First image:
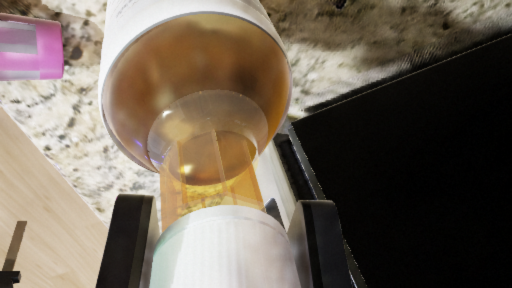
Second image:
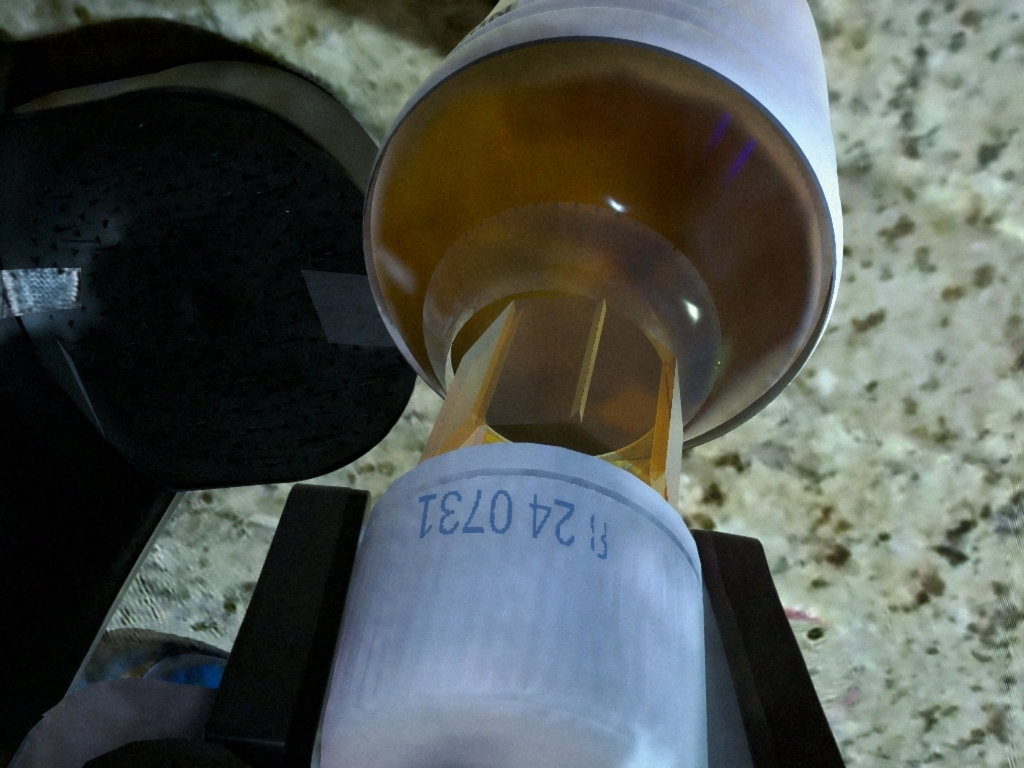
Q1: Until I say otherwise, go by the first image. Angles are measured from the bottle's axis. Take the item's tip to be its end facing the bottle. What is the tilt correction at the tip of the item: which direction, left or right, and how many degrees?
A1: Left, 4°
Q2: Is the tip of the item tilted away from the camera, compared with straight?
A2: Yes
